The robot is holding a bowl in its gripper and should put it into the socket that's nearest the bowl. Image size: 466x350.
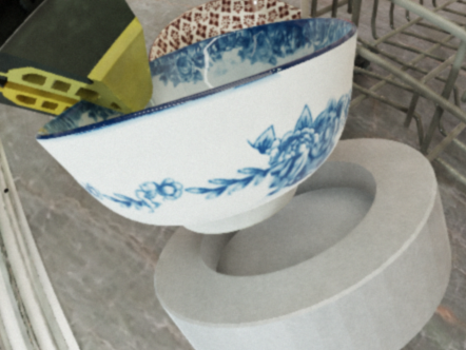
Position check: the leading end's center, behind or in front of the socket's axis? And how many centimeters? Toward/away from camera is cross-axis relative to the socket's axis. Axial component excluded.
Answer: 1.62 cm behind

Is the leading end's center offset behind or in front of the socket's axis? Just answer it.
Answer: behind

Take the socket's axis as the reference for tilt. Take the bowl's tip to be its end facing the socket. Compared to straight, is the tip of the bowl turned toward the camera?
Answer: No

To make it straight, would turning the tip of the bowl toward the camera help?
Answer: Yes

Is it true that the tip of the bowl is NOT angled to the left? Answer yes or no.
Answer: no
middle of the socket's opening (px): (284, 210)
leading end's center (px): (237, 197)
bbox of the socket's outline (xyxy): [200, 161, 376, 276]
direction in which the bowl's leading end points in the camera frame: [0.31, 0.82, 0.48]
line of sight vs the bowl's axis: 62°
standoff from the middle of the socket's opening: 0.64 cm
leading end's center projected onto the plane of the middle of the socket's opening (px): (244, 210)
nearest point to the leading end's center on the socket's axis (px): (277, 196)
